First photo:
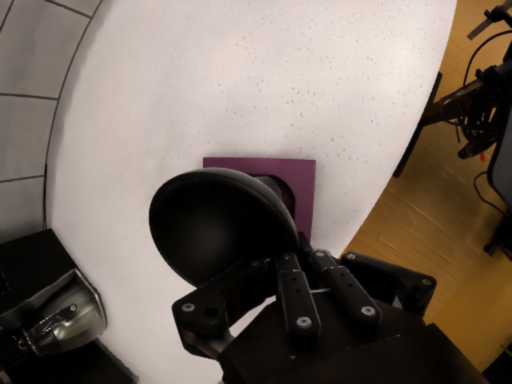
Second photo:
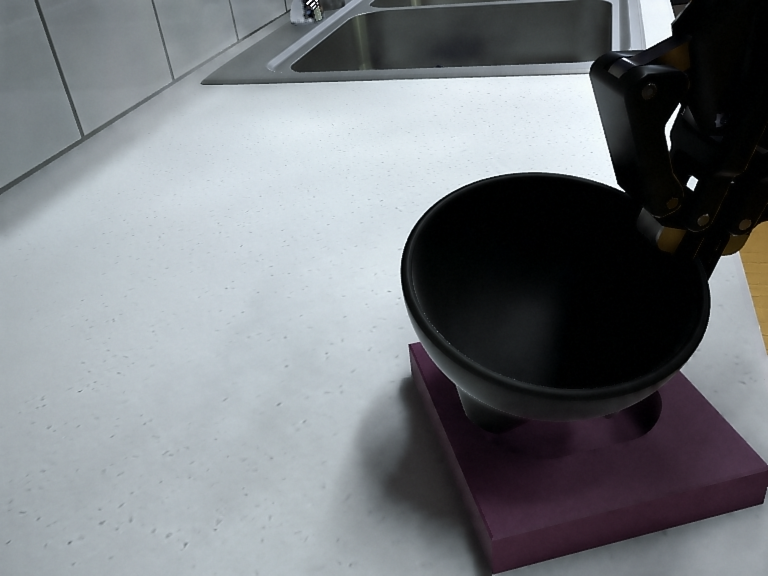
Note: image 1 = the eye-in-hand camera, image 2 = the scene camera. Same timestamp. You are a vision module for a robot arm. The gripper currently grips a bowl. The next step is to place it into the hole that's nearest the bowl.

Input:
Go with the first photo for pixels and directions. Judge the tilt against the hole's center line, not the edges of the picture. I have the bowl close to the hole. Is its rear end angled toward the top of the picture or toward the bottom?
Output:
Bottom
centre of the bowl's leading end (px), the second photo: (530, 359)
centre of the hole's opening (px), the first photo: (252, 215)

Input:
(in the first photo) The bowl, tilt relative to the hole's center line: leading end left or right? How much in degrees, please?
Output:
left, 1°
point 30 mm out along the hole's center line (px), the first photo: (242, 223)
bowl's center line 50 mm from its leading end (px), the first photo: (221, 240)
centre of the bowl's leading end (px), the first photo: (240, 208)
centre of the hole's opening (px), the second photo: (555, 387)
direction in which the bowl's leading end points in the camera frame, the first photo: [0.25, -0.43, 0.87]

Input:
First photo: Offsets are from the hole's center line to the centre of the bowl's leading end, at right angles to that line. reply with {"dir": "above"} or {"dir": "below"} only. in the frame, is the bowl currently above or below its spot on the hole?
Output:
{"dir": "above"}

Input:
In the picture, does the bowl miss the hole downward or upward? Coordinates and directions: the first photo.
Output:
It misses upward in the picture.
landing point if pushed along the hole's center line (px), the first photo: (245, 206)
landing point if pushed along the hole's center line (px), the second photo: (530, 379)
